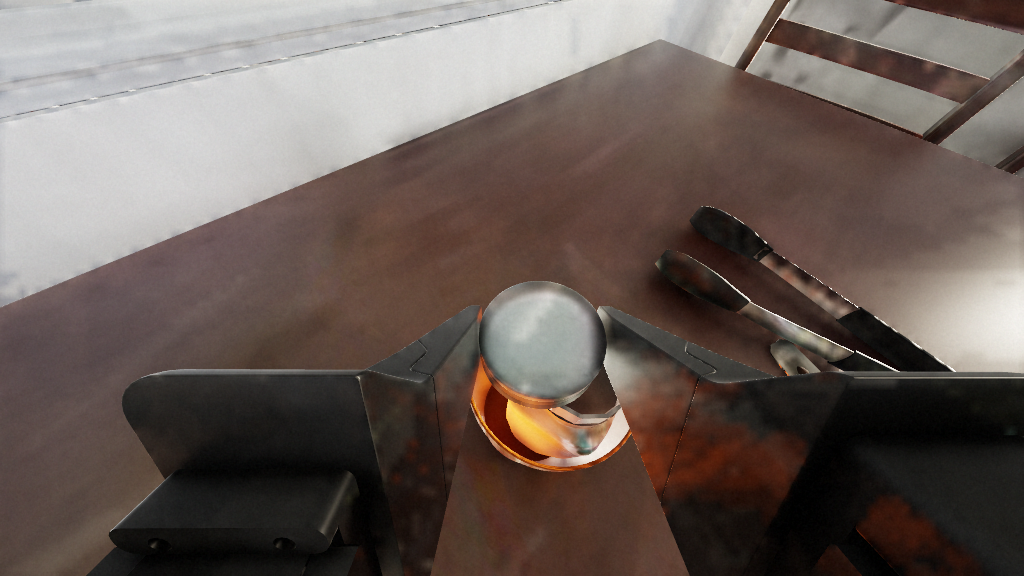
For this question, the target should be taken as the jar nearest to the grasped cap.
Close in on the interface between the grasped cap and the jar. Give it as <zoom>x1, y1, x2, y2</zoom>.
<zoom>380, 170, 710, 500</zoom>
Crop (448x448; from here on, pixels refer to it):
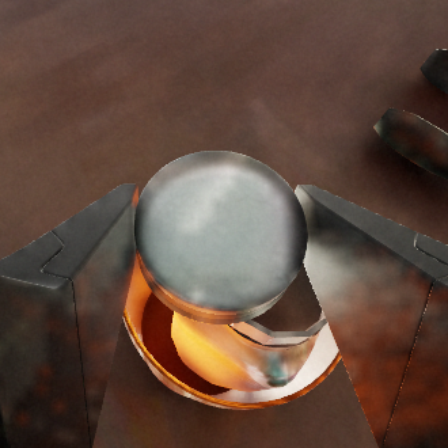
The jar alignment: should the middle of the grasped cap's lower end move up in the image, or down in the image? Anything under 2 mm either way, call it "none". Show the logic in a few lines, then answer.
Lower end at (215, 241), jar at (278, 267)
Gap along the axis ≈ 4.2 mm
Pushed straight on, it lands at (213, 247)
Its miss has a component of 18.5 px up in the image
Scale that way ≈ 3.57 px/mm
Offset = 18.5 / 3.57 = 5.2 mm
Answer: Down
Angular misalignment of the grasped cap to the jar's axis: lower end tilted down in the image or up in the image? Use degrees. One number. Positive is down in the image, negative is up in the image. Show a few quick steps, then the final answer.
Lower end at (215, 241)
10 mm back along its center line: (219, 225)
If it were straight, that would be at (222, 225)
The difference has a component of 0.4 px down in the image
At about 3.77 px/mm, that's 0.4 / 3.77 = 0.1 mm
Its upper end leans asin(0.1 / 10) = 1° that way, so its lower end points up in the image
Answer: -1
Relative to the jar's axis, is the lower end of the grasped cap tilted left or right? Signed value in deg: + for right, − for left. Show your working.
Lower end at (215, 241)
10 mm back along its center line: (219, 225)
If it were straight, that would be at (222, 225)
The difference has a component of 2.8 px left
At about 4.06 px/mm, that's 2.8 / 4.06 = 0.7 mm
Its upper end leans asin(0.7 / 10) = 4° that way, so its lower end points right
Answer: 4
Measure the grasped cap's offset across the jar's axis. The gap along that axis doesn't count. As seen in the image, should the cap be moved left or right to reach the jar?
Right
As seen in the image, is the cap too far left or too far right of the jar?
Too far left
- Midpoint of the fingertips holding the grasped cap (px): (207, 203)
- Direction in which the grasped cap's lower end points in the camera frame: [-0.02, 0.55, 0.84]
